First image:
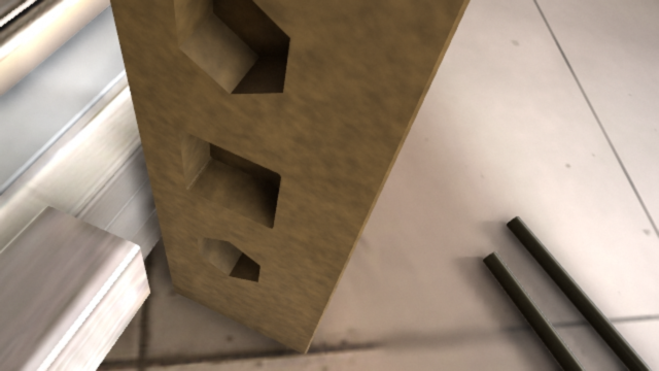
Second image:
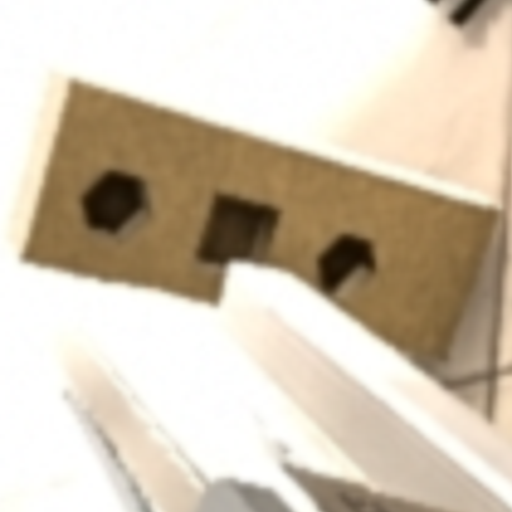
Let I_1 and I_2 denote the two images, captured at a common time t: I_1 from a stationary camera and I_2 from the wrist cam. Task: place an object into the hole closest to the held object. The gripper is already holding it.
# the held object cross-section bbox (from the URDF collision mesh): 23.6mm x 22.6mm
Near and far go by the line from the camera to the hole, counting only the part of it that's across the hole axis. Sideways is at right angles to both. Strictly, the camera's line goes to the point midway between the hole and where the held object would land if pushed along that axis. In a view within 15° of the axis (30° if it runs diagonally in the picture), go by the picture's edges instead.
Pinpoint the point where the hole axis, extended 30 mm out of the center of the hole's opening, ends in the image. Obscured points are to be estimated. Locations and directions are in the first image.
(166, 274)

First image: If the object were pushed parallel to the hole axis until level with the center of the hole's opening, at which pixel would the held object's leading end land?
(178, 155)

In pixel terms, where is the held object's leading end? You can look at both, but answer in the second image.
(251, 301)

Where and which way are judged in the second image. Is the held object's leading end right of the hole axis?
no

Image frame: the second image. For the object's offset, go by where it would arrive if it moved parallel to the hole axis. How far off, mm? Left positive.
7.0 mm

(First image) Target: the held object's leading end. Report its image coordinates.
(101, 251)

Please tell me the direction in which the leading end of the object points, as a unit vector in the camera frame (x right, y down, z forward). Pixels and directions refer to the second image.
[-0.30, -0.32, 0.90]

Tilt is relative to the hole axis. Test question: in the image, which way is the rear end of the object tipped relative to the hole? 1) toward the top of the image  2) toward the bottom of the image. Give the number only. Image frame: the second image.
1

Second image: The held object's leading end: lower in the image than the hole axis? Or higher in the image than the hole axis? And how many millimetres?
lower, 13.9 mm

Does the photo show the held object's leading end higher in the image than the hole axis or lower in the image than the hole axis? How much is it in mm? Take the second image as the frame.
lower, 13.9 mm

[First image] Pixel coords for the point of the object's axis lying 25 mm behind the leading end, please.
(21, 347)

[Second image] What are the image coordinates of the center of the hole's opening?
(237, 237)

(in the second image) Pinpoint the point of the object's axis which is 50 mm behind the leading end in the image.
(299, 342)

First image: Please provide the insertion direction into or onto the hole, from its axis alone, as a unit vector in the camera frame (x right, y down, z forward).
[0.38, -0.72, 0.58]

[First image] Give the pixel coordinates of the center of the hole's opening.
(229, 182)

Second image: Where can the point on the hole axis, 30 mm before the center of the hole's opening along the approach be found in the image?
(267, 258)

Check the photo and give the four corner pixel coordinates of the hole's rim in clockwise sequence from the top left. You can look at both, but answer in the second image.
(215, 191), (282, 209), (258, 282), (192, 266)

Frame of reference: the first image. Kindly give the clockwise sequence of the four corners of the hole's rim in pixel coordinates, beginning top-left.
(178, 128), (281, 174), (272, 229), (185, 189)

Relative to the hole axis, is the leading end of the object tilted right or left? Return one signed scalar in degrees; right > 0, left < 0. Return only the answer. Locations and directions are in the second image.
3.8

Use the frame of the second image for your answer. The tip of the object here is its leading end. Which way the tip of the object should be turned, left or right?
It should be turned to the left.

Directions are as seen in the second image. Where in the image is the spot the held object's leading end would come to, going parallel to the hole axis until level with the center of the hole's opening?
(220, 275)

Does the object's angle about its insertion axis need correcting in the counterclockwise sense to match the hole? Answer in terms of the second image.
No.
